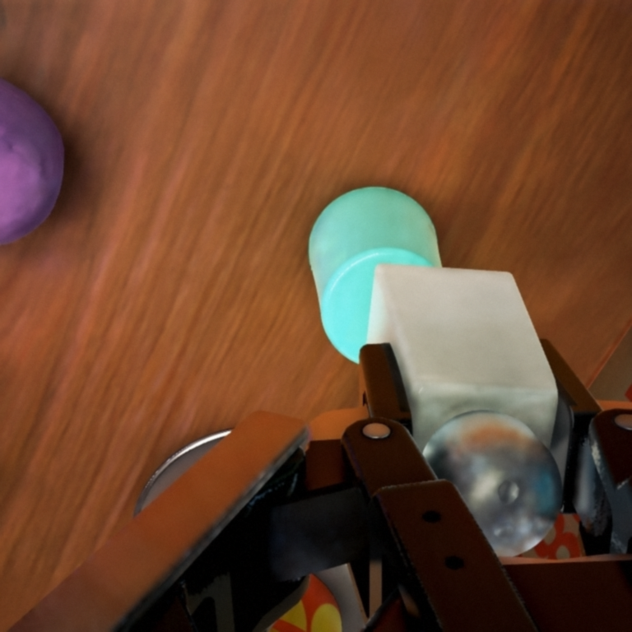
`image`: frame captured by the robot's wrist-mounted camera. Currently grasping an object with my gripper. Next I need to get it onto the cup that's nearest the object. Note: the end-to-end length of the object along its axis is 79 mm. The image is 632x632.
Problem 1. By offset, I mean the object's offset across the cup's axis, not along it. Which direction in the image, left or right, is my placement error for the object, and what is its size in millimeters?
Right, 11.5 mm

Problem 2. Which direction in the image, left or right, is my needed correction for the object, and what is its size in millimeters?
Left, 11.5 mm

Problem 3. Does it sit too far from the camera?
No.

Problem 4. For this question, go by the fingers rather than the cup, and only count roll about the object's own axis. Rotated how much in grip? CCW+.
-6°

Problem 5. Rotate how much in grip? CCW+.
+6°

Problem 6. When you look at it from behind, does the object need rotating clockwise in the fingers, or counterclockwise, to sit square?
counterclockwise

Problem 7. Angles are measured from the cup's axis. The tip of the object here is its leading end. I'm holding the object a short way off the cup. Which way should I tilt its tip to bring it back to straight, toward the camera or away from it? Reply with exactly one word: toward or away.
away

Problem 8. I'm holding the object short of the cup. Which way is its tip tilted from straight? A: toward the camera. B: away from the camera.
A

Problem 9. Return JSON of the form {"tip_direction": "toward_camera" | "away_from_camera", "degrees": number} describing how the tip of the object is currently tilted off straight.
{"tip_direction": "toward_camera", "degrees": 4}
